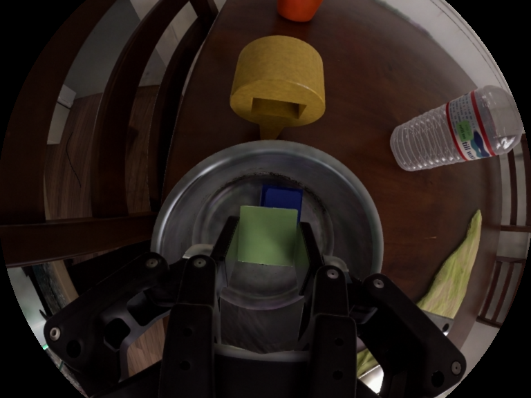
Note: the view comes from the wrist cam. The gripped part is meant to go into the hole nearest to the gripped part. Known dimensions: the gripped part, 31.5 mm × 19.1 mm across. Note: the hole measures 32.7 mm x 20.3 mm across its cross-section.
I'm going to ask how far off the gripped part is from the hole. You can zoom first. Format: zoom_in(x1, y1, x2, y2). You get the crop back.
zoom_in(110, 30, 370, 290)
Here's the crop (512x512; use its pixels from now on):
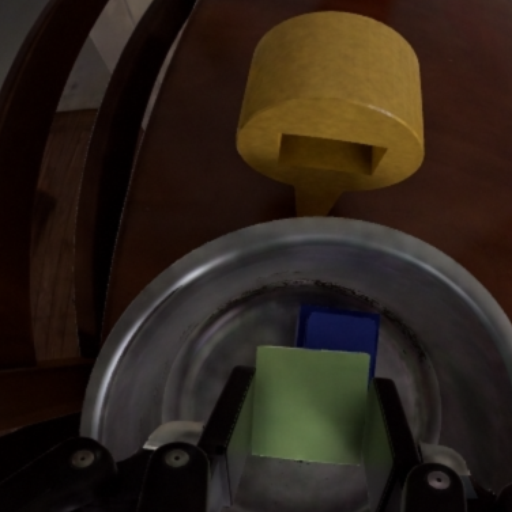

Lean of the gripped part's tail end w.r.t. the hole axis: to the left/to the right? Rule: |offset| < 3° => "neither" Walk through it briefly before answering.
Leading end at (315, 349)
30 mm back along its center line: (308, 446)
If it were straight, that would be at (307, 446)
The difference has a component of 1.3 px to the right
At about 3.25 px/mm, that's 1.3 / 3.25 = 0.4 mm
Its tail end leans asin(0.4 / 30) = 1° that way, so its leading end points to the left
=> neither

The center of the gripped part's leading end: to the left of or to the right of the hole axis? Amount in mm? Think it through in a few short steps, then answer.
Leading end at (315, 349), hole at (329, 155)
Gap along the axis ≈ 61.3 mm
Pushed straight in, it lands at (330, 162)
Its miss has a component of 1.9 px to the right
Scale that way ≈ 3.11 px/mm
Offset = 1.9 / 3.11 = 0.6 mm
=> 0.6 mm right

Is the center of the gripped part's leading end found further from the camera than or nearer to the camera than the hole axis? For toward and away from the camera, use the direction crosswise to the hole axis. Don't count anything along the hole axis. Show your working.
Leading end at (315, 349), hole at (329, 155)
Gap along the axis ≈ 61.3 mm
Pushed straight in, it lands at (330, 162)
Its miss has a component of 7.1 px further from the camera
Scale that way ≈ 1.44 px/mm
Offset = 7.1 / 1.44 = 4.9 mm
=> further

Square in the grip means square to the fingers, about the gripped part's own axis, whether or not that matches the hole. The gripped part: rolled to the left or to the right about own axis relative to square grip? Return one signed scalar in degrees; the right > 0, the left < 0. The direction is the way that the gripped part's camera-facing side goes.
-6

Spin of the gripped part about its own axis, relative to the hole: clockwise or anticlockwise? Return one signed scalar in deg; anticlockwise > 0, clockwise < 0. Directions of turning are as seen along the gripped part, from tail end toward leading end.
+11

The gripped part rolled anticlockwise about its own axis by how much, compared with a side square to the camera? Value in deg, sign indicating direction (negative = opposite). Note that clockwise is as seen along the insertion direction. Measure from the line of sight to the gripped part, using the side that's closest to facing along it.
+5

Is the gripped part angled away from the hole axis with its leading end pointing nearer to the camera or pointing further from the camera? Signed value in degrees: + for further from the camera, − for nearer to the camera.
0

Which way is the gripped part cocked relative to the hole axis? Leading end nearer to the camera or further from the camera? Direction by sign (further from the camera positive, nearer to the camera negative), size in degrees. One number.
0
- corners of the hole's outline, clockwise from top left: (278, 133), (388, 148), (371, 175), (277, 163)
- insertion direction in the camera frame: [0.09, -1.00, 0.02]
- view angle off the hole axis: 61°
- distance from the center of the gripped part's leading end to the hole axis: 5.0 mm
